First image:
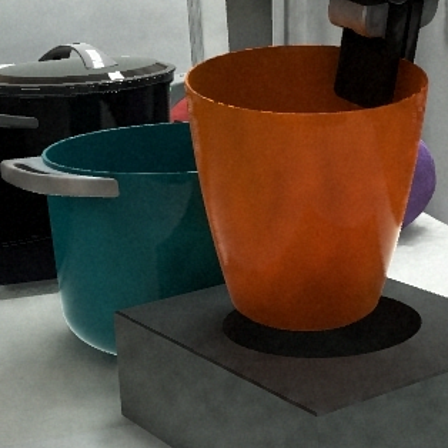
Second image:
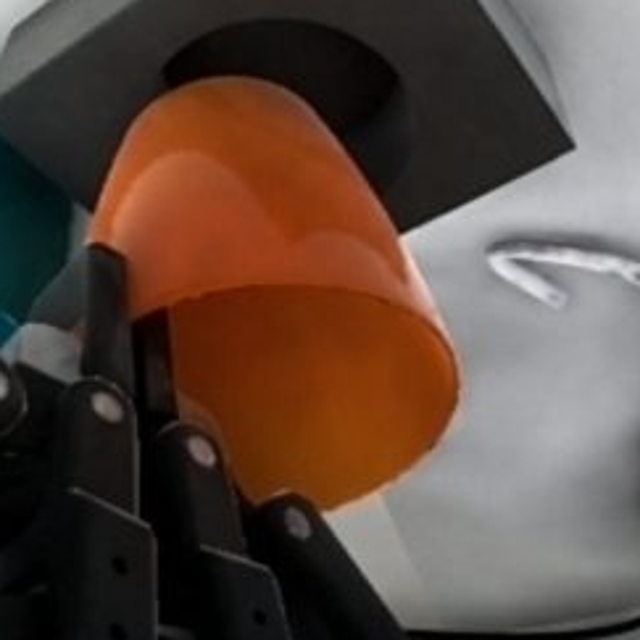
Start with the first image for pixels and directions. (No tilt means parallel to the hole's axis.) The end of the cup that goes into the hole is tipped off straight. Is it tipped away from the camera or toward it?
away
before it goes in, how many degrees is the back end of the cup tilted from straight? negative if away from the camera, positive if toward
+8.9°
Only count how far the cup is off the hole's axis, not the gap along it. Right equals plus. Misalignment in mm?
-5.4 mm
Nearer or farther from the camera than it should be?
farther
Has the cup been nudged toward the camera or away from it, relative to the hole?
Away from it
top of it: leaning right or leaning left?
right
